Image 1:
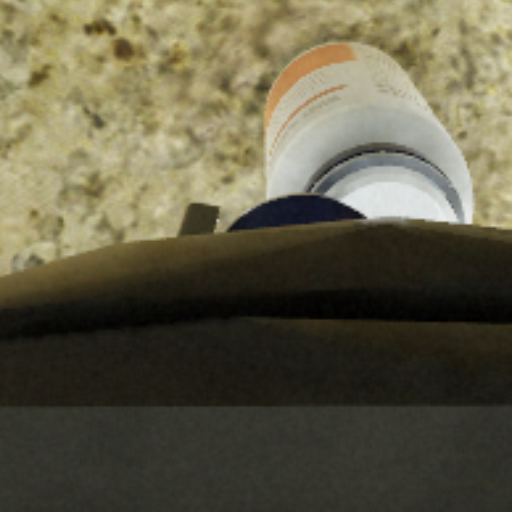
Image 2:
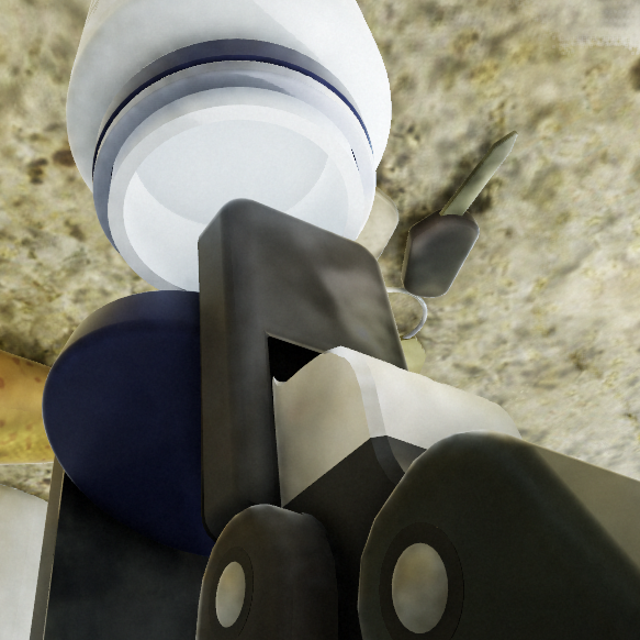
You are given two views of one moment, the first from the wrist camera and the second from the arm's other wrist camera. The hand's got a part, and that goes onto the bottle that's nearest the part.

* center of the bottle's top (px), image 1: (385, 247)
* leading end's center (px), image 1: (300, 295)
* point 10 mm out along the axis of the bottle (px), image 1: (392, 268)
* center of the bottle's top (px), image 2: (236, 216)
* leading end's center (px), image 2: (204, 413)
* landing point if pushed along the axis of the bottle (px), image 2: (202, 318)
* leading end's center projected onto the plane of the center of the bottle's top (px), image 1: (296, 257)
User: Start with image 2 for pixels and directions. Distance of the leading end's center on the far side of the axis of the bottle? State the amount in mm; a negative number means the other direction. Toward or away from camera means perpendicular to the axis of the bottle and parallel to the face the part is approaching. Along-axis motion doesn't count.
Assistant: +18
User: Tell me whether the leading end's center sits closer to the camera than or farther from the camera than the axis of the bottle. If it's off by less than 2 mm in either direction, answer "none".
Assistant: farther
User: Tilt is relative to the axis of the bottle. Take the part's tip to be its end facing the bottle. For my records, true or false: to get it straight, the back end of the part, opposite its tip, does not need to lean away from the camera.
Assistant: False
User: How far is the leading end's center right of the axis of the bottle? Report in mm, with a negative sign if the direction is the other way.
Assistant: -5
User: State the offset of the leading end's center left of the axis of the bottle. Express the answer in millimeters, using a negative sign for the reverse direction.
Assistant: +5
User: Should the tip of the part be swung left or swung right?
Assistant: It should be swung left.
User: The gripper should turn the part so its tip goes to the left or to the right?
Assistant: So the tip goes to the left.
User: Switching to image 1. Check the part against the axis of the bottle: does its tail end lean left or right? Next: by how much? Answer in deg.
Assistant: 3.8 degrees right
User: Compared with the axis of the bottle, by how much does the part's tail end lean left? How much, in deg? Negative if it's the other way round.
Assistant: -3.8
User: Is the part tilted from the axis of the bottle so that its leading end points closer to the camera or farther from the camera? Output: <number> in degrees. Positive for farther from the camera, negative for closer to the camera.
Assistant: +16.5
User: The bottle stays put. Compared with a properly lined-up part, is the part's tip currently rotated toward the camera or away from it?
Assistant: The tip is rotated 16.5° away from the camera.
